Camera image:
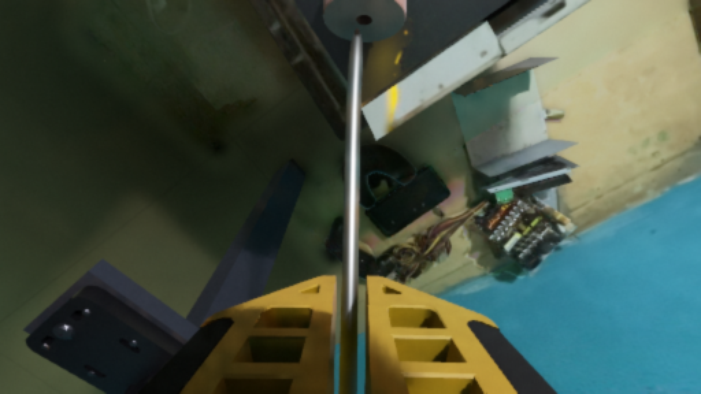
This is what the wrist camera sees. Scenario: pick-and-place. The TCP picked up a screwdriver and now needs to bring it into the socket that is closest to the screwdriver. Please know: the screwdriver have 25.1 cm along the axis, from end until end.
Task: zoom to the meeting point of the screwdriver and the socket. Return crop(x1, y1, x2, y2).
crop(260, 0, 400, 140)
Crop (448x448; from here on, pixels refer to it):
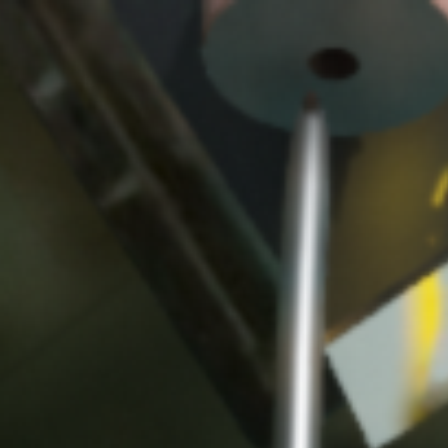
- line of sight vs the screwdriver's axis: 46°

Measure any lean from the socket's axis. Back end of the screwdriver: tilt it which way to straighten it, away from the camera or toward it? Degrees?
Away from the camera, 12°

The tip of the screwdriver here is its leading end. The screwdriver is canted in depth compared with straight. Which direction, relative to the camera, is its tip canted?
Away from the camera
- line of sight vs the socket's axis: 57°
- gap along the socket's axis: 2.8 mm

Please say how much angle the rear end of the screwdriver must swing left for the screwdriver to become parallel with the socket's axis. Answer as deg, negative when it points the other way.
1

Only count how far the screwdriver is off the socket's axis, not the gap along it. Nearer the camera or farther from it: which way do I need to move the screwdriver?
Nearer the camera.
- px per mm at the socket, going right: 8.8
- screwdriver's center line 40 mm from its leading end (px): (303, 409)
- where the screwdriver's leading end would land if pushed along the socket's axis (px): (312, 72)
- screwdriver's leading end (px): (311, 95)
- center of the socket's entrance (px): (333, 64)
